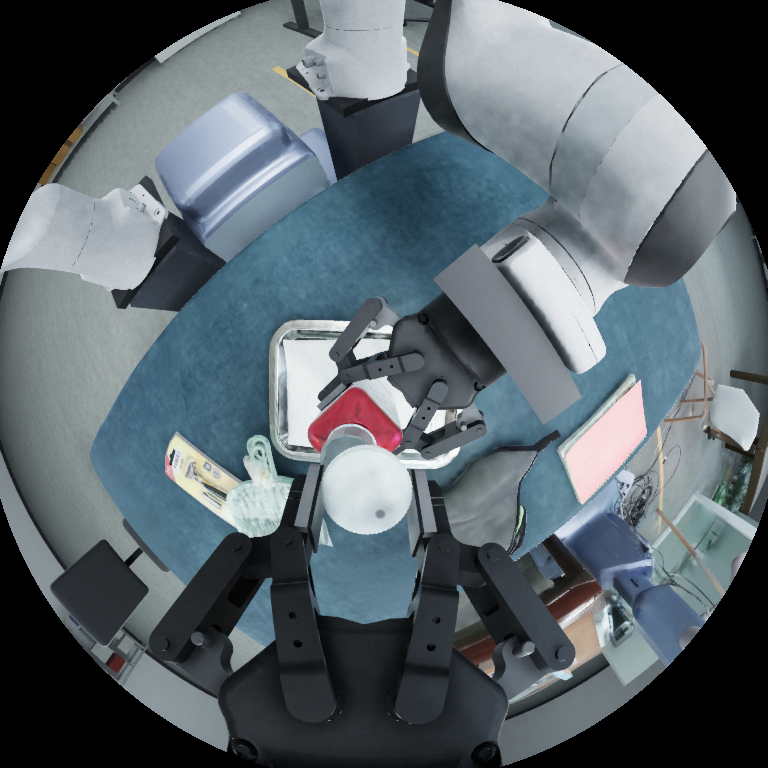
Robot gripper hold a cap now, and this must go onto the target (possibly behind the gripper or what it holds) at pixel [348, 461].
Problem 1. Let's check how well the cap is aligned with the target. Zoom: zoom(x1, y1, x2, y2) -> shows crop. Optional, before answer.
zoom(290, 370, 460, 540)
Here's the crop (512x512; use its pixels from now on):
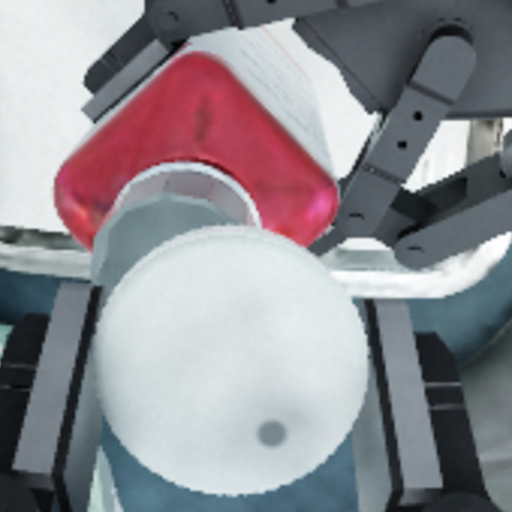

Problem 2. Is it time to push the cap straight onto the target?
No. Swing the cap's tail end 19 degrees farther from the camera, pivoting on its leading end. Move the cap 12.0 mm left and 3.8 mm farther from the camera. Then push it straight on.
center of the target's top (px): [175, 275]
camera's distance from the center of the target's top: 17.0 cm
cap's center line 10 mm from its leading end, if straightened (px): [229, 378]
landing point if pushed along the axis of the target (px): [236, 267]
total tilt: 19 degrees
